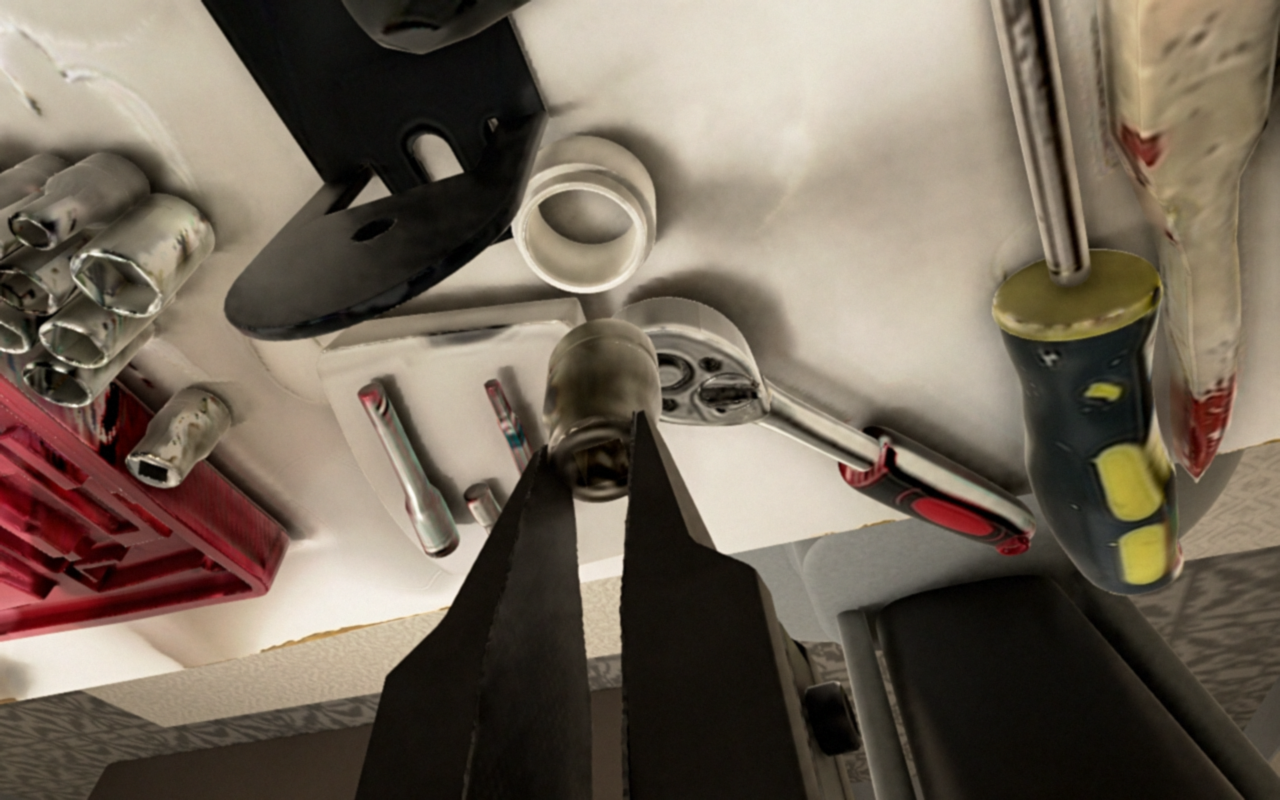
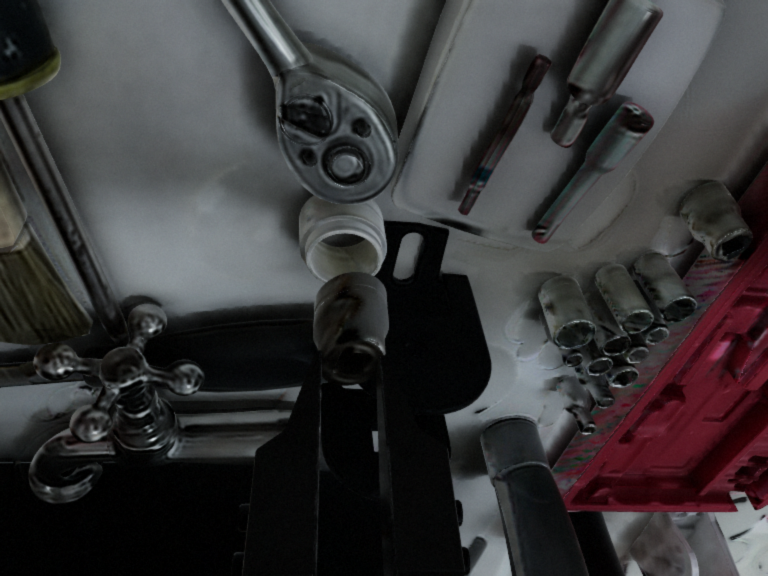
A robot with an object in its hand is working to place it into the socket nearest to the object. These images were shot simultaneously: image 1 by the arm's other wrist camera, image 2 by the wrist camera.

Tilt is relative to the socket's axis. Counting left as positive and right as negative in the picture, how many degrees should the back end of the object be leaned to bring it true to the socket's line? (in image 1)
4°
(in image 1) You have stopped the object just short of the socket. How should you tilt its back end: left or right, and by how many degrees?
Left, 4°
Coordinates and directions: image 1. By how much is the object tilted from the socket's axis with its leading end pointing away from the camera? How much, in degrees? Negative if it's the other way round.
1
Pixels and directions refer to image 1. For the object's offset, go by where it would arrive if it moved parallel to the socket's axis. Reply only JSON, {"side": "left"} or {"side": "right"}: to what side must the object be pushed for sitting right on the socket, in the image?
{"side": "left"}
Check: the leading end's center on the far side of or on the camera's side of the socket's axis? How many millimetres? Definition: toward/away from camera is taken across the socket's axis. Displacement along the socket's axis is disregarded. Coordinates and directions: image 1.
Far side, 7.5 mm
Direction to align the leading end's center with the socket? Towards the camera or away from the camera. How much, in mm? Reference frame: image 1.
Towards, 7.5 mm
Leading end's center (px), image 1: (603, 367)
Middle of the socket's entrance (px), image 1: (582, 240)
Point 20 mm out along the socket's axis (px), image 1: (573, 299)
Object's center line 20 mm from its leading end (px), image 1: (607, 456)
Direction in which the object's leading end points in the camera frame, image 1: [-0.07, -0.67, 0.74]
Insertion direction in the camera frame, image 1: [0.00, -0.68, 0.74]
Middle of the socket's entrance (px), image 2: (344, 260)
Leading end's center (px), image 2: (350, 298)
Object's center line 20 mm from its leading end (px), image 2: (351, 351)
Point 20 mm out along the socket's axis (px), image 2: (349, 304)
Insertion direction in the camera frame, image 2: [-0.12, -0.67, 0.73]
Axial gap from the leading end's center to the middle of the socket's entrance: 27.6 mm
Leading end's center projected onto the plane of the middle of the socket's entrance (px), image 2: (342, 235)
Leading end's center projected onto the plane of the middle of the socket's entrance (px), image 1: (609, 278)
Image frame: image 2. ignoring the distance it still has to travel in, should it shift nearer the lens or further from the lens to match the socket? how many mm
further from the lens, 9.6 mm
